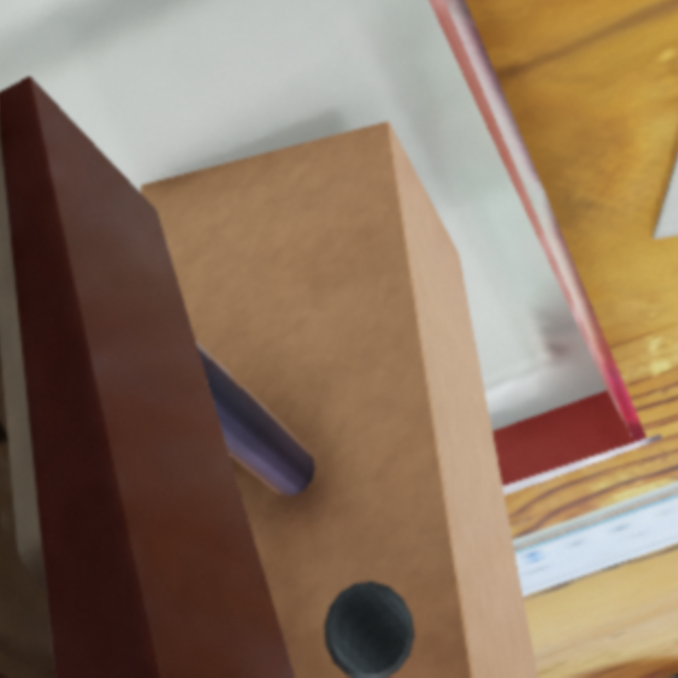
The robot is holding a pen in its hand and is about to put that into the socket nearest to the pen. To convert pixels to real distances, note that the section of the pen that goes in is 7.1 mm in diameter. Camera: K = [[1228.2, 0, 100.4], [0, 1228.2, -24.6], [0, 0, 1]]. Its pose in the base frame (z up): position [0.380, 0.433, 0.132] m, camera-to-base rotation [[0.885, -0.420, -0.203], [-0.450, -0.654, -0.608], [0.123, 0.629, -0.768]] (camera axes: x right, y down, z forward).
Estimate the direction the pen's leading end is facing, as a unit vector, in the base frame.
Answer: [0.06, -1.00, -0.03]
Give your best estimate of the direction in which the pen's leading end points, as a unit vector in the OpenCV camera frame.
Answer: [0.50, 0.61, 0.62]
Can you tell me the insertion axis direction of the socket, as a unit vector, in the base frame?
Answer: [0.00, -1.00, 0.00]
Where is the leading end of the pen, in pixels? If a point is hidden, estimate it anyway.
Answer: (294,472)
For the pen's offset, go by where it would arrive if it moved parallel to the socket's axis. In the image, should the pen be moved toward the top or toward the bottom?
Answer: Bottom
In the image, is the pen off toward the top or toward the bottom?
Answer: Top
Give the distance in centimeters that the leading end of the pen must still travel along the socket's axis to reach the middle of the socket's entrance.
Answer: 0.1 cm
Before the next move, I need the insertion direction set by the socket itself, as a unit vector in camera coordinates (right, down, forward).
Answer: [0.45, 0.65, 0.61]
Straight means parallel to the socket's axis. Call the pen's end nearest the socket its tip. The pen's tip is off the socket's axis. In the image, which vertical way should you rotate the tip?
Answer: Down
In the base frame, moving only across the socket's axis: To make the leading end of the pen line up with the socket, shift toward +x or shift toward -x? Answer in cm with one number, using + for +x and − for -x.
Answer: +0.4
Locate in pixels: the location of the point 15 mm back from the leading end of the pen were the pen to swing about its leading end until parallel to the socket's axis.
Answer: (248,420)
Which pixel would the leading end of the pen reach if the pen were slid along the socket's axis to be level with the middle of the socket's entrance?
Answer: (295,474)
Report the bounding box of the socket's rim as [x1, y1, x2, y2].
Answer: [330, 588, 407, 674]
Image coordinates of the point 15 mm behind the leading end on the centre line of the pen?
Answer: (242,426)
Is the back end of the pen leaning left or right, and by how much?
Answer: Left, 3.2°
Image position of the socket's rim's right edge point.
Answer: (407,623)
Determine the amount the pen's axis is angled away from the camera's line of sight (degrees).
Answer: 30.1°
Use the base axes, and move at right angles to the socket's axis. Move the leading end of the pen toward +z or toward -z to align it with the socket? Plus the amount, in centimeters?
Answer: +z, 2.0 cm
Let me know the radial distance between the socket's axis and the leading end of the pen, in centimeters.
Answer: 2.0 cm
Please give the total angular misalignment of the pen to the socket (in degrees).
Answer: 3.9°
